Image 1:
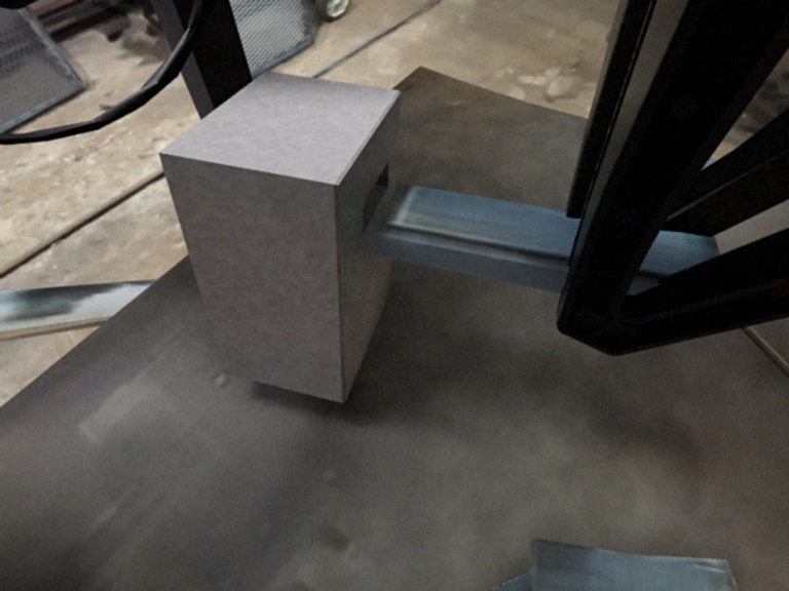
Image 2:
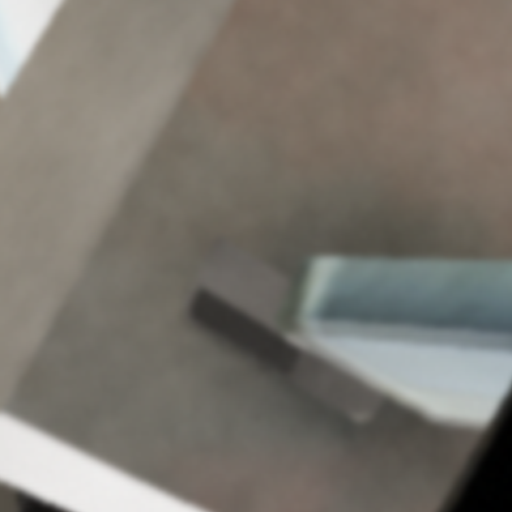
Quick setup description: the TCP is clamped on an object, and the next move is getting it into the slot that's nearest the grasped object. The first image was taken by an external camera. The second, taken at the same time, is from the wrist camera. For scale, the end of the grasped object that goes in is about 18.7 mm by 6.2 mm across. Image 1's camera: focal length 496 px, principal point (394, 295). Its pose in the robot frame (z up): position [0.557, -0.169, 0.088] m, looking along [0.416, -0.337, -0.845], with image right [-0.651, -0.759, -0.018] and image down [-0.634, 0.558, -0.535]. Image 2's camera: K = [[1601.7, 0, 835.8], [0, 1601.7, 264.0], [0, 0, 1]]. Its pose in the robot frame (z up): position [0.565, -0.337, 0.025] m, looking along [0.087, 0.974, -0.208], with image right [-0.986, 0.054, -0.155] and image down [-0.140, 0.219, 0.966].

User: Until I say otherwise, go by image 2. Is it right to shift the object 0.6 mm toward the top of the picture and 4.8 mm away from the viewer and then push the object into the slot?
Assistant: Not yet. That move goes the wrong way. Shift the object 0.6 mm toward the top of the picture and 4.8 mm toward the viewer. Then guide it straight in.
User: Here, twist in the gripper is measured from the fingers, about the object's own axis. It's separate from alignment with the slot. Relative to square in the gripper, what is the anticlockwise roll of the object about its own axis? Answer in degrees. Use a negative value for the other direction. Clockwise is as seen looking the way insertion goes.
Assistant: -2
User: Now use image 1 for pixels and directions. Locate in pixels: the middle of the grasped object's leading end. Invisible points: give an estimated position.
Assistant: (387, 216)
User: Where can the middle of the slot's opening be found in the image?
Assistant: (376, 195)
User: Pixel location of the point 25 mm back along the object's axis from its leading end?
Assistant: (509, 238)
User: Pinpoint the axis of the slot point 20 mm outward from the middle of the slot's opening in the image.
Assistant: (469, 212)
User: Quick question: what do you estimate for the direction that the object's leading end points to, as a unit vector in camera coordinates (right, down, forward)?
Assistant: [-0.96, -0.21, 0.18]
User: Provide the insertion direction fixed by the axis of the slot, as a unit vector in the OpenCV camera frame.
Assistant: [-0.97, -0.21, 0.15]
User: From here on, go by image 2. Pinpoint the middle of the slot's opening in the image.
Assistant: (297, 335)
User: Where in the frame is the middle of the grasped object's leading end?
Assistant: (376, 345)
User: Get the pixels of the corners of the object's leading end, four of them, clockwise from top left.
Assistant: (303, 256), (471, 361), (443, 426), (269, 327)
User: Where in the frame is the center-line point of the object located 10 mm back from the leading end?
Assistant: (456, 352)
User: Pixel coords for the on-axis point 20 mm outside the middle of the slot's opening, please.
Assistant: (456, 340)
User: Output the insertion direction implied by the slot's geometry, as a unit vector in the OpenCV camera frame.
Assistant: [-0.78, 0.01, 0.62]
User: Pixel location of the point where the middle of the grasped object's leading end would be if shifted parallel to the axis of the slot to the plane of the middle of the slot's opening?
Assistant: (348, 344)
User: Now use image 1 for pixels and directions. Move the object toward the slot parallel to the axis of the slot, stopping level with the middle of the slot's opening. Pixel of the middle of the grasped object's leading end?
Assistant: (370, 213)
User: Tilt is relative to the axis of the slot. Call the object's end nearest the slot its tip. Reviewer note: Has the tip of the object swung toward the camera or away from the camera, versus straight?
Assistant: The tip has swung 2° away from the camera.
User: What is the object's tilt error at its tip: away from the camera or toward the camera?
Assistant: The tip is off by 2° away from the camera.
